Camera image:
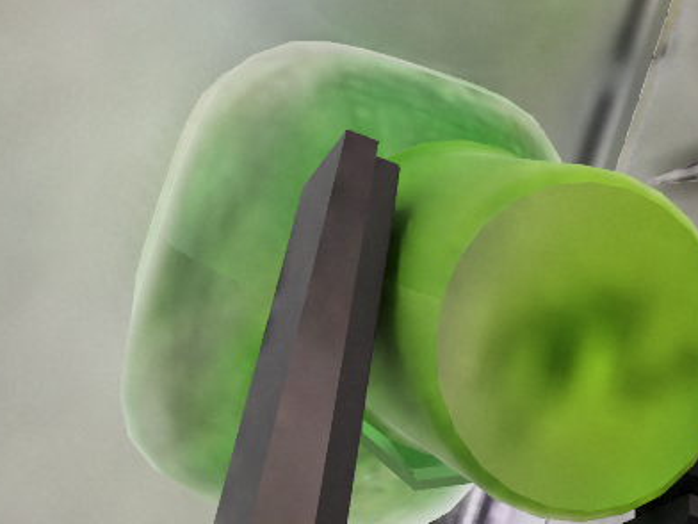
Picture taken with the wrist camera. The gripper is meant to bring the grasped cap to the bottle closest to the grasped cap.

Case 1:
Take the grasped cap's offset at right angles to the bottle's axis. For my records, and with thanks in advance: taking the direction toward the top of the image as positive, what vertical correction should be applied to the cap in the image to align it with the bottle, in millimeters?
-16.6 mm

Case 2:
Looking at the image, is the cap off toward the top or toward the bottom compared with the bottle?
It's off toward the top of the image.

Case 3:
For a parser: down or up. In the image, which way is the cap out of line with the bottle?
up

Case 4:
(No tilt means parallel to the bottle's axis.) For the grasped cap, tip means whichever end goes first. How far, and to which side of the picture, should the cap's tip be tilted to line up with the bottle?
5.0° to the right

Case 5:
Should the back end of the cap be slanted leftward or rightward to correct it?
It should be slanted leftward.

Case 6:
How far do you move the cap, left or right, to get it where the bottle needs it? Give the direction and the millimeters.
5.6 mm right

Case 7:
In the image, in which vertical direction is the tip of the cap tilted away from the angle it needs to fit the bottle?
Down
